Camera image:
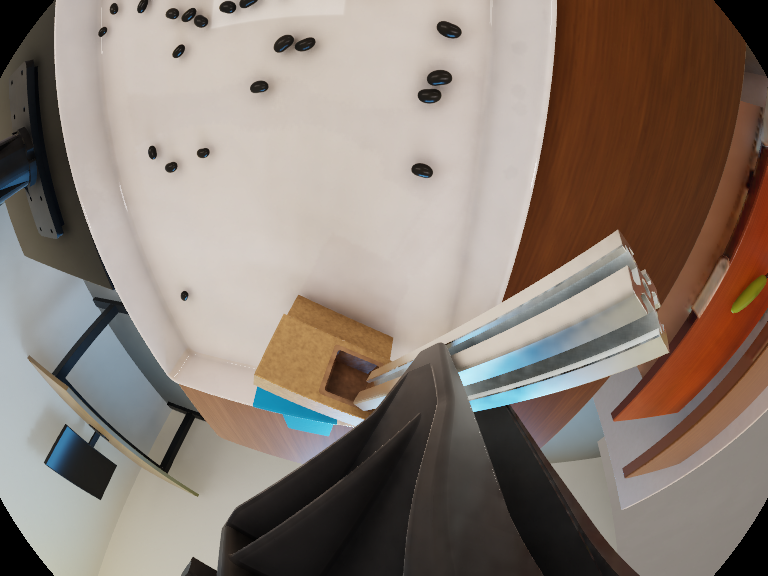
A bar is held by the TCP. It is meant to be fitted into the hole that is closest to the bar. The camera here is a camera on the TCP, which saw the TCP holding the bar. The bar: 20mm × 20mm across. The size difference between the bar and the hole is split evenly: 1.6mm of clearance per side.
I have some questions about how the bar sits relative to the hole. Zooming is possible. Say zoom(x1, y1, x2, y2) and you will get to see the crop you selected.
zoom(280, 310, 470, 500)
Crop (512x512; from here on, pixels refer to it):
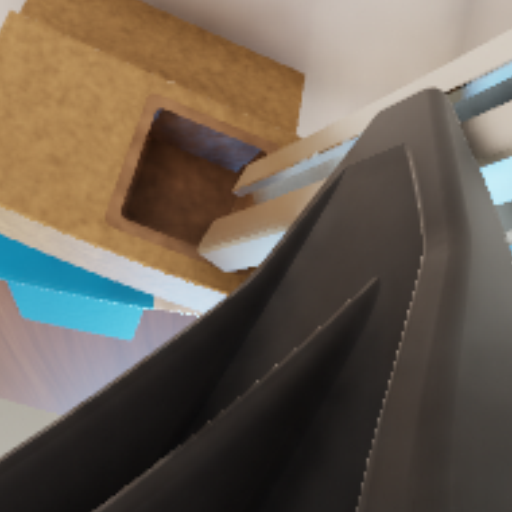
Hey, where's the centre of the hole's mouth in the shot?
(197, 183)
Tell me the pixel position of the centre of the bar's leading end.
(267, 236)
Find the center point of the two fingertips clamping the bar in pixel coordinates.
(477, 149)
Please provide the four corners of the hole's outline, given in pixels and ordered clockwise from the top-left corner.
(157, 105), (268, 152), (239, 262), (118, 216)
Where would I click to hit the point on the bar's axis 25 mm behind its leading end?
(337, 215)
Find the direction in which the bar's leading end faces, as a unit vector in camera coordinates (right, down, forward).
[-0.45, 0.43, 0.78]
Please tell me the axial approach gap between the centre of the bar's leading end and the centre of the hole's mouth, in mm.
3.7
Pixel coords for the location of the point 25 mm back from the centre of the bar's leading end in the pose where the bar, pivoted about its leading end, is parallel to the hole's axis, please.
(330, 196)
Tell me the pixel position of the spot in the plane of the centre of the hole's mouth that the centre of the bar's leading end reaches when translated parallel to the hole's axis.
(259, 241)
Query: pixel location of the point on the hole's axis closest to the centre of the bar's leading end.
(203, 177)
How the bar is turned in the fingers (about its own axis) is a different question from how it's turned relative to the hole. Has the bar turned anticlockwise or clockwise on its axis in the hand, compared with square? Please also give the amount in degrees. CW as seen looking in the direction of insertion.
1.2° clockwise
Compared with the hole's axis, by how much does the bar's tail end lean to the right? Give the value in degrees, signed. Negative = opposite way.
3.0
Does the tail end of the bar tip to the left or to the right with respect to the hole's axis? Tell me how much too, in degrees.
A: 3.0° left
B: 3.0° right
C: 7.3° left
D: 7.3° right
B
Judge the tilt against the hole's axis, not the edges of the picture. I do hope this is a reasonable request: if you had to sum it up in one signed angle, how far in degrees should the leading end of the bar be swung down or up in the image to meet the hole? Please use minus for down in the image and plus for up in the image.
-6.6°
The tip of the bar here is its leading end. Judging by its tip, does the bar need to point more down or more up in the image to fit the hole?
down
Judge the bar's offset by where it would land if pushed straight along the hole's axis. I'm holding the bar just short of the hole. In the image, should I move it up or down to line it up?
up
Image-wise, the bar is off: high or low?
Low
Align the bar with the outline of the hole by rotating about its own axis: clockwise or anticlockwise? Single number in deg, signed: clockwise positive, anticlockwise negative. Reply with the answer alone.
-13.5
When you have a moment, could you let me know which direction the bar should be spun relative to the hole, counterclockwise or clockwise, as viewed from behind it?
Counterclockwise
